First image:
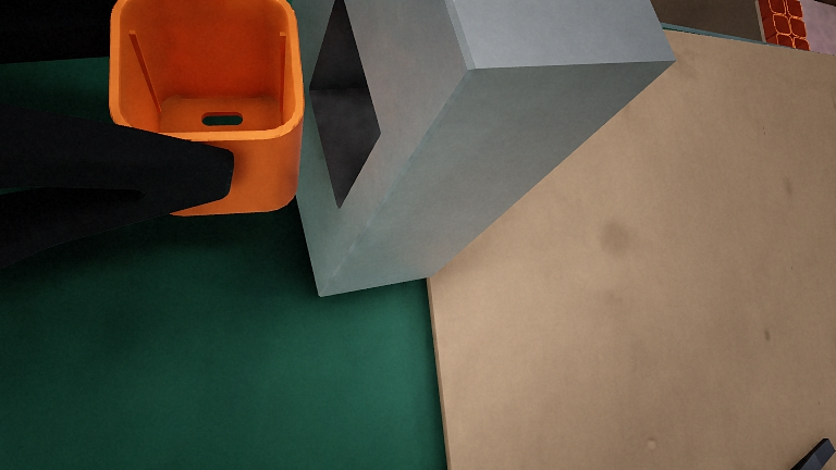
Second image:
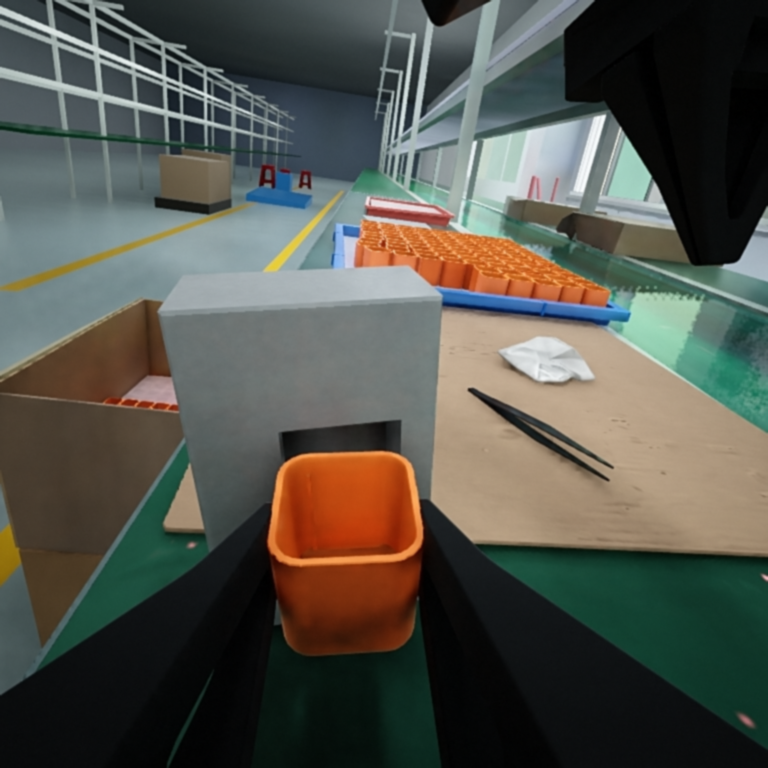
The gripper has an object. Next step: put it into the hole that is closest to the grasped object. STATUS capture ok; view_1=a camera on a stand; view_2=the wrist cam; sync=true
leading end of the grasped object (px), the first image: (298, 110)
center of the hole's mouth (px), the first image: (339, 107)
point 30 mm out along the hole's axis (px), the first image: (189, 117)
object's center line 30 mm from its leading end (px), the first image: (141, 111)
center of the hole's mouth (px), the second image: (343, 480)
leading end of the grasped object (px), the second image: (347, 501)
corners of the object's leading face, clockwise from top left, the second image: (292, 452), (398, 449), (393, 542), (302, 546)
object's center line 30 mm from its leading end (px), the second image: (348, 605)
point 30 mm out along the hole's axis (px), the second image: (360, 561)
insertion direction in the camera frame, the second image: [-0.20, -0.43, 0.88]
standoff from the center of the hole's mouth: 8.8 mm
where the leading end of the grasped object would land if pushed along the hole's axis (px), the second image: (343, 481)
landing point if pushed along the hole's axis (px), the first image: (338, 107)
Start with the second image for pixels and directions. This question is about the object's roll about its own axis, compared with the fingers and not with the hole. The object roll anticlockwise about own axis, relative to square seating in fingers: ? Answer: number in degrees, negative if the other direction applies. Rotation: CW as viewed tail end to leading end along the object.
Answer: 0
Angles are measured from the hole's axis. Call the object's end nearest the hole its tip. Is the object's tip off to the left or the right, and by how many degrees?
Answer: The right, 8°
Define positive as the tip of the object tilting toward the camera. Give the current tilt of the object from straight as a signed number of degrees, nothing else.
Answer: 6
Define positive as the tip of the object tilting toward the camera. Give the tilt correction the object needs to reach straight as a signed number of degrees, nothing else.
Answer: -6
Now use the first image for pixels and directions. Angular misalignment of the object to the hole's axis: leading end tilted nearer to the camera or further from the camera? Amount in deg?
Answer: nearer, 9°
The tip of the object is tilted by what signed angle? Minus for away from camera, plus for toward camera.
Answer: +9°
